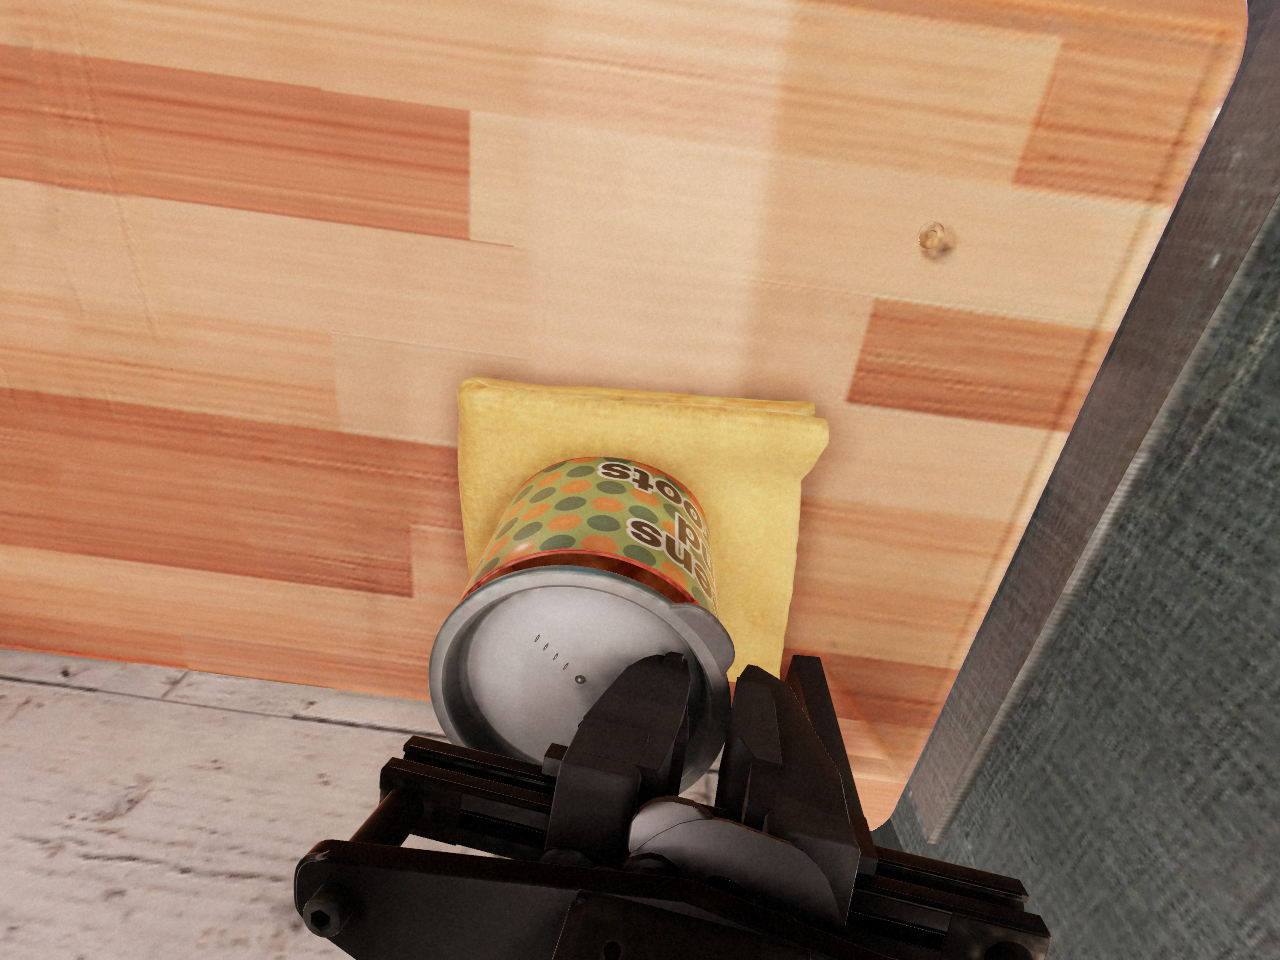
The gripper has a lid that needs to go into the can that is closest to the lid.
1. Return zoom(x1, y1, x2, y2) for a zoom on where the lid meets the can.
zoom(320, 400, 880, 960)
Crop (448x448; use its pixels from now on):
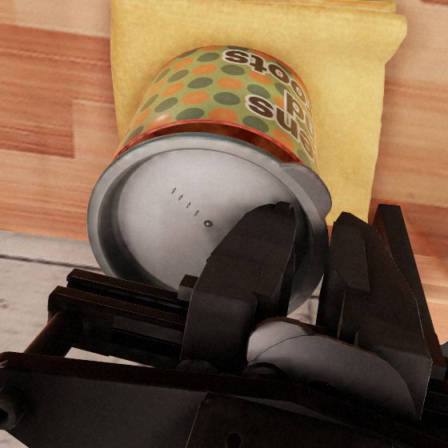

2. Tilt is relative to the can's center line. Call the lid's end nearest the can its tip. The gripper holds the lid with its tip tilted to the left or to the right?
The tip is tilted to the right.

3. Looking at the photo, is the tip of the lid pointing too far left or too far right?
It's pointing too far right.

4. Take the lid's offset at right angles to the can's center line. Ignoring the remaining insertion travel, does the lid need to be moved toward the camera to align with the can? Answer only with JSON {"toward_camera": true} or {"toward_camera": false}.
{"toward_camera": true}

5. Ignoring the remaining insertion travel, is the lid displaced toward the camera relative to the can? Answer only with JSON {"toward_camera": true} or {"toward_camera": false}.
{"toward_camera": false}

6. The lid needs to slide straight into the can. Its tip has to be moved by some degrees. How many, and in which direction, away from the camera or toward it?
3 degrees, toward the camera.

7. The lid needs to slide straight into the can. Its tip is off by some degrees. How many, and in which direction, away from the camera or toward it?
3 degrees, away from the camera.

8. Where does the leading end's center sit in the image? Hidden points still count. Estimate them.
x=209, y=226

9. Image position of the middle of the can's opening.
x=210, y=213

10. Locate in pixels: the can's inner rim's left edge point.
x=103, y=195

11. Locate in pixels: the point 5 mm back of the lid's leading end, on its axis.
x=206, y=238

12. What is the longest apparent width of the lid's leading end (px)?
198 px

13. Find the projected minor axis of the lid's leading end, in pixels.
156 px

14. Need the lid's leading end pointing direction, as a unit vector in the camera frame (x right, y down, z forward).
[0.11, -0.37, 0.92]

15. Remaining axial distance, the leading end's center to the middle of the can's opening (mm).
3 mm

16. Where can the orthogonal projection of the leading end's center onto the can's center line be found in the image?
x=209, y=222

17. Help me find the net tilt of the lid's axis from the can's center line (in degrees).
5°
